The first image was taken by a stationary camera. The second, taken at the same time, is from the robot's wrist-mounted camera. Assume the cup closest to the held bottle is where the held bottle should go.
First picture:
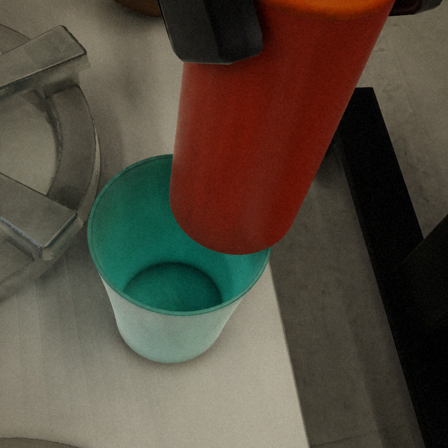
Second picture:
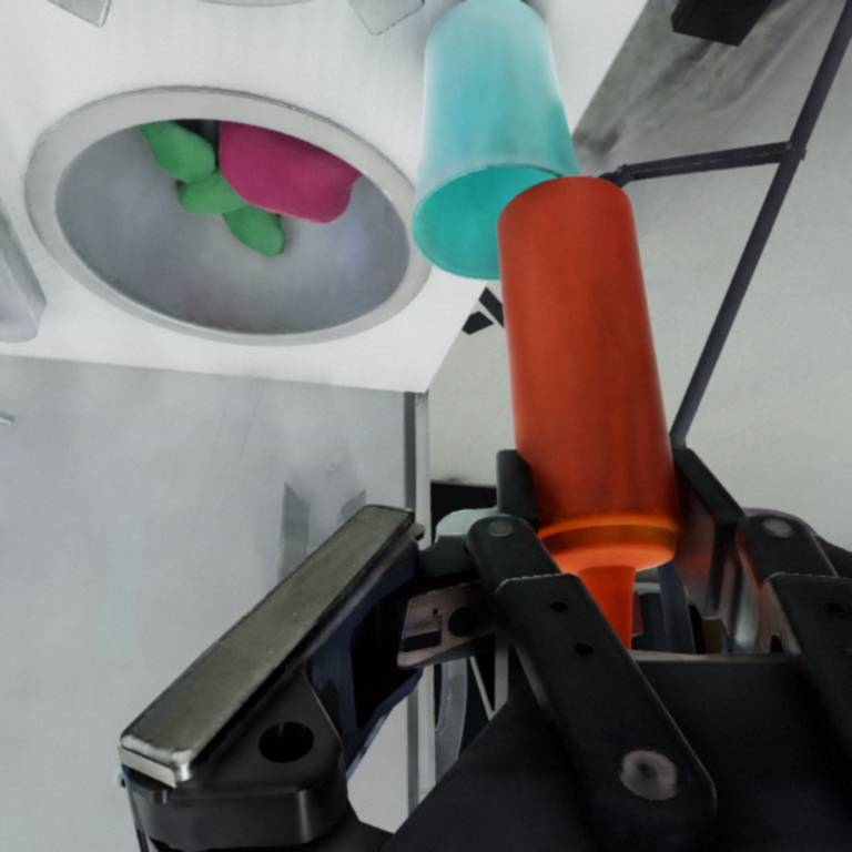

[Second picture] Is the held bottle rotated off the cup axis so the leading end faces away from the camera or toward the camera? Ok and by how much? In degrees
0.2° toward
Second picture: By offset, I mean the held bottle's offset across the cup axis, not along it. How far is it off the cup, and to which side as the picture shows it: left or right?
16.8 mm to the right
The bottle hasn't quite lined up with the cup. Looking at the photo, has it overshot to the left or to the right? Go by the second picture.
It has overshot to the right.
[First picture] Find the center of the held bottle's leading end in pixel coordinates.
(233, 199)
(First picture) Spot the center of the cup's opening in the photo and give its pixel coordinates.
(183, 229)
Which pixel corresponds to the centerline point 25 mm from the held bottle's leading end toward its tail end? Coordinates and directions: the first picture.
(248, 149)
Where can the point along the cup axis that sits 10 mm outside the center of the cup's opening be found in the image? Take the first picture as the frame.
(186, 211)
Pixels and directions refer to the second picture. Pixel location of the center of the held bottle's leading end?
(562, 220)
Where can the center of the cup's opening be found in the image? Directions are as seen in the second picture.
(500, 229)
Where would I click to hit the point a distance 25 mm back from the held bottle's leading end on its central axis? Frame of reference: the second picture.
(572, 300)
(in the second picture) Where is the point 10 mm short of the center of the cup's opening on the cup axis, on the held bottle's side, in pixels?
(502, 259)
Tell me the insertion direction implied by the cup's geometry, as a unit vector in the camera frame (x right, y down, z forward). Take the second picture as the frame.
[-0.02, -0.92, 0.39]
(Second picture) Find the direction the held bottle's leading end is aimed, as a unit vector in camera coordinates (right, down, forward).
[-0.02, -0.92, 0.39]
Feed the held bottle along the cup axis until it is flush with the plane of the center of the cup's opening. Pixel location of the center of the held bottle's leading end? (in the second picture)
(562, 219)
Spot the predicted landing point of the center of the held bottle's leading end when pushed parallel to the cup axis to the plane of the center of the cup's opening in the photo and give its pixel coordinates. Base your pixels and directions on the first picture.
(233, 199)
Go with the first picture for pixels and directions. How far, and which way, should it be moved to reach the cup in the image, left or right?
11.6 mm left
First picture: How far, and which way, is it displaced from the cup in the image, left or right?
11.6 mm right
